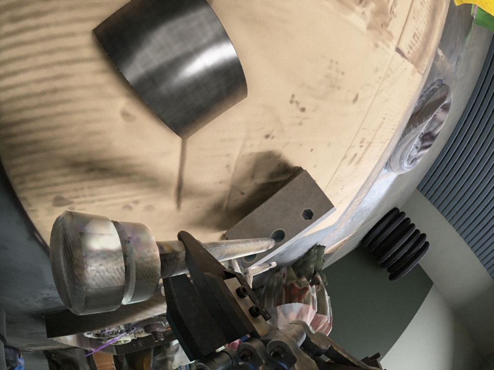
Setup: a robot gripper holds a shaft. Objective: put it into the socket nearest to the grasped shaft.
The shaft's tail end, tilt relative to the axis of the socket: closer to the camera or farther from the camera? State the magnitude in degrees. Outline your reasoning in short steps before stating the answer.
If it were straight, the shaft would be seen about 20° from end-on
It's seen about 21° from end-on
Its tail end leans 21 - 20 = 1° farther from the camera, so its leading end points closer to the camera
Answer: Farther, 1 degree
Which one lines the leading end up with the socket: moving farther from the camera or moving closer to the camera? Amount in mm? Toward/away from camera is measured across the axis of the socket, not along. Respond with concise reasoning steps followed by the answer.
Leading end at [269, 243], socket at [277, 236]
Gap along the axis ≈ 15.3 mm
Pushed straight in, it lands at [274, 242]
Its miss has a component of 4.1 px farther from the camera
Scale that way ≈ 0.88 px/mm
Offset = 4.1 / 0.88 = 4.7 mm
Answer: Closer, 4.7 mm
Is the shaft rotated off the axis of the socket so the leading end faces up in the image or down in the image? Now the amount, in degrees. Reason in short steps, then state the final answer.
Leading end at [269, 243]
50 mm back along its center line: [247, 247]
If it were straight, that would be at [248, 247]
The difference has a component of 0.4 px up in the image
At about 1.23 px/mm, that's 0.4 / 1.23 = 0.3 mm
Its tail end leans asin(0.3 / 50) = 0° that way
Answer: 0 degrees
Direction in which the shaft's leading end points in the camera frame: [0.45, 0.18, 0.87]
